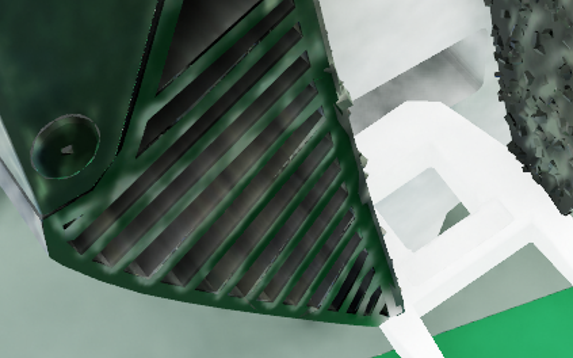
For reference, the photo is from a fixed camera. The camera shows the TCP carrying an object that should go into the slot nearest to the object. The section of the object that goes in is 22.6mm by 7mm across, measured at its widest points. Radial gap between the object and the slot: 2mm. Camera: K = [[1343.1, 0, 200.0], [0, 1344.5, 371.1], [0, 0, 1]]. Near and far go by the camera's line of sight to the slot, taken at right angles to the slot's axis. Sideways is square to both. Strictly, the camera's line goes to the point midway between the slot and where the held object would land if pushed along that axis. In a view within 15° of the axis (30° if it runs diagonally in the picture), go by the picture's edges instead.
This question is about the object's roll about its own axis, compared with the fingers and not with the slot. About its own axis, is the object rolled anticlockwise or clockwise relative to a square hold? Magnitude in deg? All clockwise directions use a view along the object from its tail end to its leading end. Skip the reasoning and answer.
9.3° anticlockwise

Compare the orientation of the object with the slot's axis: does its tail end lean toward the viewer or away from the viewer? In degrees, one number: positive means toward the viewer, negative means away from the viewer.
-6.8

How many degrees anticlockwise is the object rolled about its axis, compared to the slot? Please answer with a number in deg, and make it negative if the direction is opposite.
10.0

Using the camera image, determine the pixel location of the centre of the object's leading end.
(367, 139)

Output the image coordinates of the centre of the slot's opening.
(390, 110)

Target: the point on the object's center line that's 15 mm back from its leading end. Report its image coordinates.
(444, 237)

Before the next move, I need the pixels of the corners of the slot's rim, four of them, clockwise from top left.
(290, 135), (489, 24), (483, 88), (296, 194)

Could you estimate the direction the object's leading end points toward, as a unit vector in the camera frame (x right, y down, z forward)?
[-0.52, -0.78, 0.35]

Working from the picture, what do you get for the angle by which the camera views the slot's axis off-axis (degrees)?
58.7

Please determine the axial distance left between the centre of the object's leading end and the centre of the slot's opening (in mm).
2.0

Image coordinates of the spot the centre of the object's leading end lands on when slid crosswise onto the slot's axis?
(400, 121)

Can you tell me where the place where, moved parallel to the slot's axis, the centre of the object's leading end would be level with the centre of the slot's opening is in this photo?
(358, 128)

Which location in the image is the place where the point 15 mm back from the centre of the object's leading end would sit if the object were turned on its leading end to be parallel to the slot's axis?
(445, 229)
